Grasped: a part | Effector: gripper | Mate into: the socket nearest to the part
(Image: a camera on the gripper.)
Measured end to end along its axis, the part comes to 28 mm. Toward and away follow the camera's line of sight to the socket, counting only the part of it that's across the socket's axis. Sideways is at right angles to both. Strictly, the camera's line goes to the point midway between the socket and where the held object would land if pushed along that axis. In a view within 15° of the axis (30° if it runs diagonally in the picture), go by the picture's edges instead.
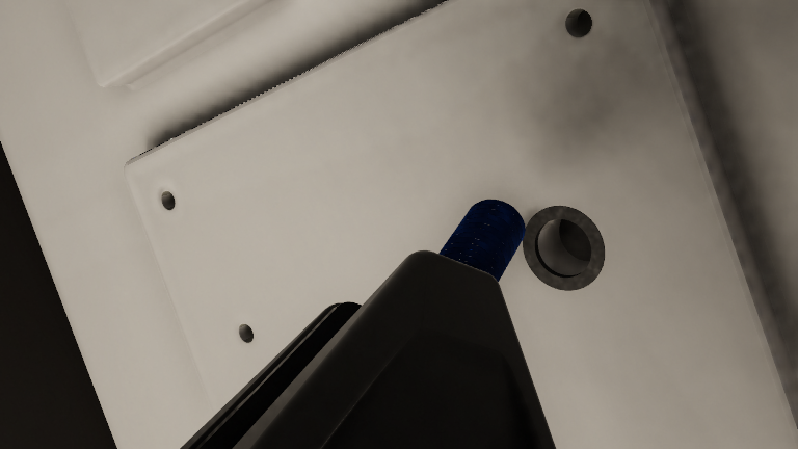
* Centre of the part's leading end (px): [496, 224]
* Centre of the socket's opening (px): [562, 248]
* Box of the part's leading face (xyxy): [467, 197, 525, 251]
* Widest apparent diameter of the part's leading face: 61 px
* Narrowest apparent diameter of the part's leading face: 50 px
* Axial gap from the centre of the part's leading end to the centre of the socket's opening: 12.9 mm
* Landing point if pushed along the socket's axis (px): [536, 204]
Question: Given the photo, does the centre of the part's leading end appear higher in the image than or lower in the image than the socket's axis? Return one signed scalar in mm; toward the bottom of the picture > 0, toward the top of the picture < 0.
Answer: -7.5
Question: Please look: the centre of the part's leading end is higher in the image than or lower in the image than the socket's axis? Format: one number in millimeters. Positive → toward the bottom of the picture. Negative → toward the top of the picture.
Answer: -7.5
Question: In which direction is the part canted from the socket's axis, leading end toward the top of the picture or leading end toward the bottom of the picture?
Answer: Up
